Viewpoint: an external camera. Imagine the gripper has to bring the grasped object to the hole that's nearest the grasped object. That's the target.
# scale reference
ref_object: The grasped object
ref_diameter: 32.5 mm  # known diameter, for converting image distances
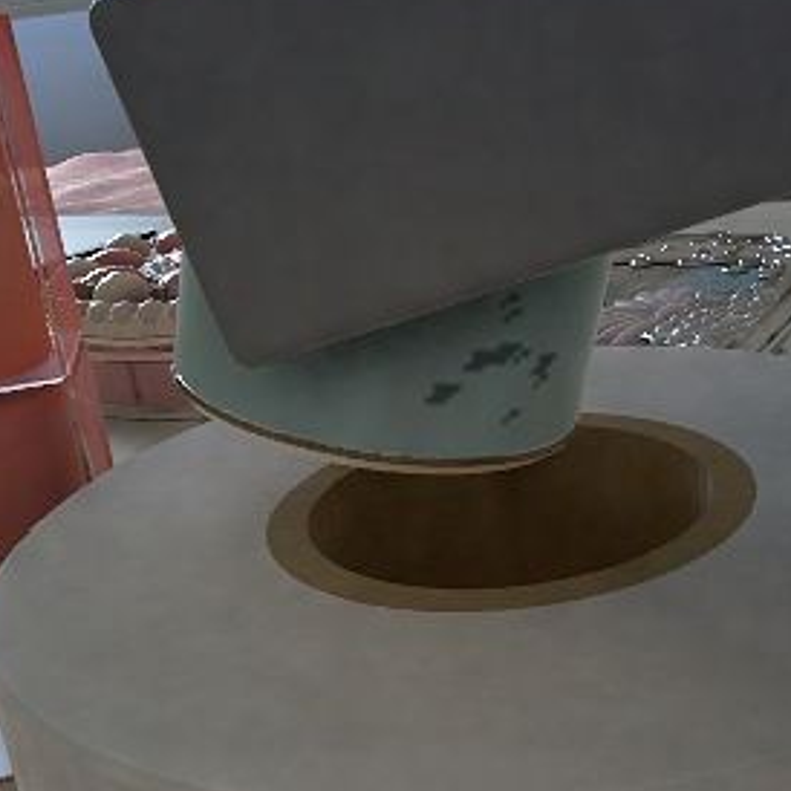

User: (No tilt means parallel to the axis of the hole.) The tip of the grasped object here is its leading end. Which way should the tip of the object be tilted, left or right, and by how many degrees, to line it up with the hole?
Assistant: Right, 15.5 degrees
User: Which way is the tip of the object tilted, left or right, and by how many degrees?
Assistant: Left, 15.5 degrees
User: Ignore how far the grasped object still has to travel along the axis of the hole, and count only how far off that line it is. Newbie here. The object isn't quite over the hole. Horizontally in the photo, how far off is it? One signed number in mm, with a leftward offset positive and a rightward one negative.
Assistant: +9.5 mm
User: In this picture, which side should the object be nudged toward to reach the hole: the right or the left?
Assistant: It should be nudged toward the right.
